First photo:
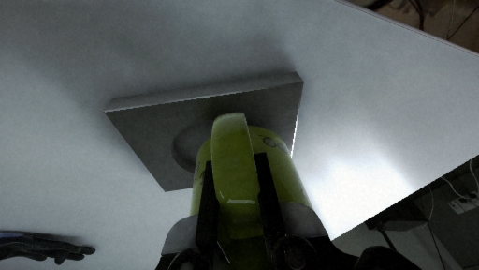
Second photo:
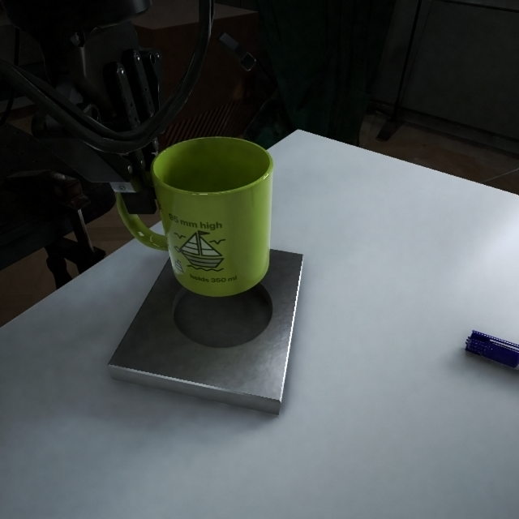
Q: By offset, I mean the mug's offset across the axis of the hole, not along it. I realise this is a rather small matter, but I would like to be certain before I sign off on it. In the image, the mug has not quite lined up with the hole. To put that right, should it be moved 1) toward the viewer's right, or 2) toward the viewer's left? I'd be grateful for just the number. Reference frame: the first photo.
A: 2
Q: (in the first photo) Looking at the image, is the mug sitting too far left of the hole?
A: No
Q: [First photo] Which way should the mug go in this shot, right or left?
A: It should go left.
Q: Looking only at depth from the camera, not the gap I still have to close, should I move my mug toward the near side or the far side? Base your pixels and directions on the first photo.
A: Toward the far side.
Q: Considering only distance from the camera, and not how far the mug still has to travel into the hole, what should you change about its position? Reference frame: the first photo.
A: Move it farther from the camera
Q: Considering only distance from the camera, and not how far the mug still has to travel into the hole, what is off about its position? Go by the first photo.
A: It is too close to the camera
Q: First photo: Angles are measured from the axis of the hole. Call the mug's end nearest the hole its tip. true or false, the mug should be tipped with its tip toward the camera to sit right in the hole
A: true
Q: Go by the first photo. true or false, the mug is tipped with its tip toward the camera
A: false
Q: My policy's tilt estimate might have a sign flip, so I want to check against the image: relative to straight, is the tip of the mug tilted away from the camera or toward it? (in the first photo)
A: The tip is tilted away from the camera.
